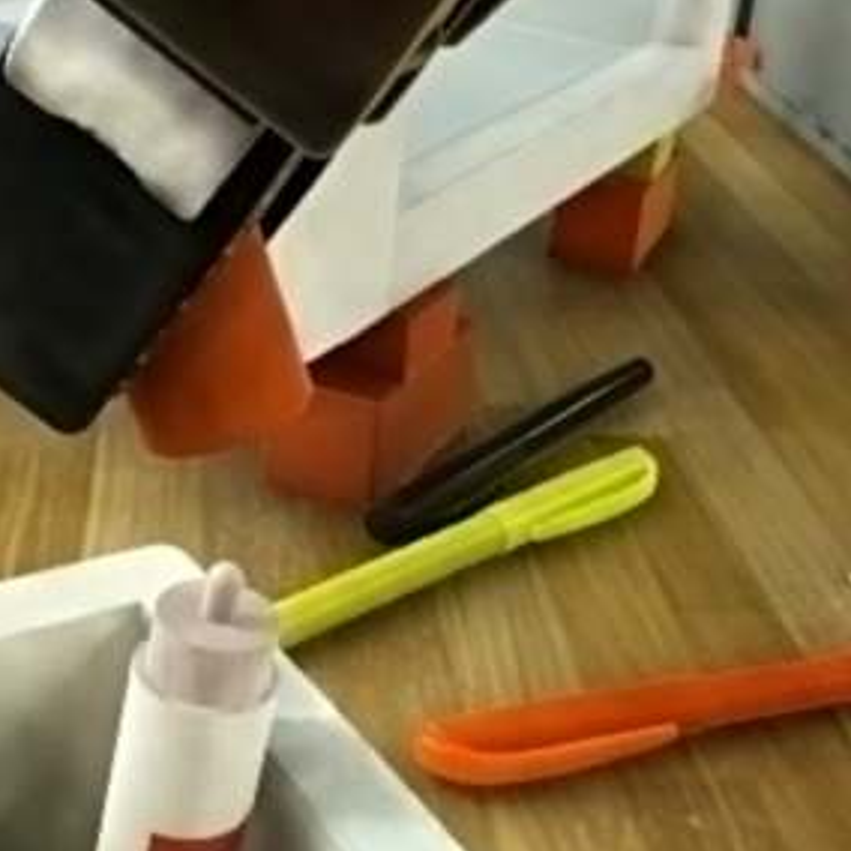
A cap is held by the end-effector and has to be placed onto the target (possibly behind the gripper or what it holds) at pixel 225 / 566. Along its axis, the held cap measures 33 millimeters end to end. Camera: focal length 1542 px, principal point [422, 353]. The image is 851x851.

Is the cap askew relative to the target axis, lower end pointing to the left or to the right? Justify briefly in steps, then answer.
Lower end at [228, 417]
10 mm back along its center line: [192, 315]
If it were straight, that would be at [232, 314]
The difference has a component of 40.2 px to the left
At about 11.64 px/mm, that's 40.2 / 11.64 = 3.5 mm
Its top leans asin(3.5 / 10) = 20° that way, so its lower end points to the right
So: right

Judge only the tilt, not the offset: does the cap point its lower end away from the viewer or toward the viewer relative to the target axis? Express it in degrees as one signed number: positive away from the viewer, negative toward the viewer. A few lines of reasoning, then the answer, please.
If it were straight, the cap would be seen about 63° from end-on
It's seen about 70° from end-on
Its top leans 70 - 63 = 7° away from the viewer, so its lower end points toward the viewer
So: -7

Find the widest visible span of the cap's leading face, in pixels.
179

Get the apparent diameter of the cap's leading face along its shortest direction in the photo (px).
60

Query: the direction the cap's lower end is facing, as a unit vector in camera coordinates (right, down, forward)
[0.27, 0.90, 0.34]

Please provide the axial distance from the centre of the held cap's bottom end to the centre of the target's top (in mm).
15.8

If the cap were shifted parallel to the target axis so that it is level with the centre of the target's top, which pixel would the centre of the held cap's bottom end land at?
[222, 567]

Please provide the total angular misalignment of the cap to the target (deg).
21
